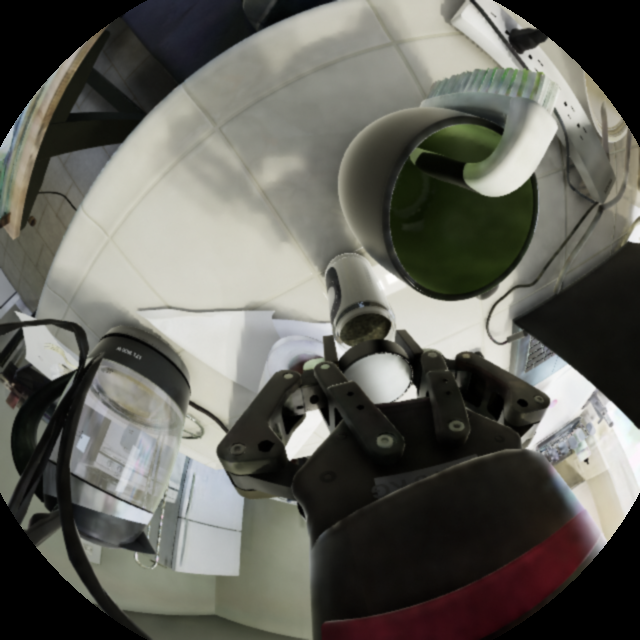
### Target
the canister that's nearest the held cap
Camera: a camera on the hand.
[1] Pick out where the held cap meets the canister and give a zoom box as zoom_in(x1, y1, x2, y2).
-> zoom_in(300, 260, 450, 410)
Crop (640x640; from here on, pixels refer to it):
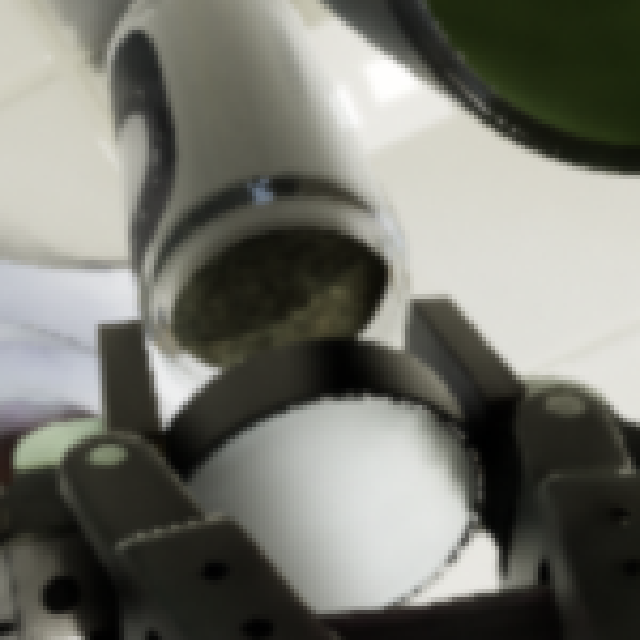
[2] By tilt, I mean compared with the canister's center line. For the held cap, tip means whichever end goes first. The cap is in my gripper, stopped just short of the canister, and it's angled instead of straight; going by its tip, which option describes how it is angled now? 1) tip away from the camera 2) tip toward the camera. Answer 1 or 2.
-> 1
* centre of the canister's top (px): [279, 299]
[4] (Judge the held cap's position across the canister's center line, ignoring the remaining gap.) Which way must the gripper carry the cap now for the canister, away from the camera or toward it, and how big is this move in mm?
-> Toward the camera, 6.8 mm.
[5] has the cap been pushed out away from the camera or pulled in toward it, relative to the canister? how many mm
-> pushed out away from the camera, 6.8 mm
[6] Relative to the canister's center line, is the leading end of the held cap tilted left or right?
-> left
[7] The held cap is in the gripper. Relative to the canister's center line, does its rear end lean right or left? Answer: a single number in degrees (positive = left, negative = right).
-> -2
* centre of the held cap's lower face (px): [308, 470]
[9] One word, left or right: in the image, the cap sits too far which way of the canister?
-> left
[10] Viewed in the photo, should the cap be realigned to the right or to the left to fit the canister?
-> Right
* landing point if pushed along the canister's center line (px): [273, 333]
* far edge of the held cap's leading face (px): [335, 572]
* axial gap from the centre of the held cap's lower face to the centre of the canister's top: 2.84 cm
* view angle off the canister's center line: 42°
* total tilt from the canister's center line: 9°
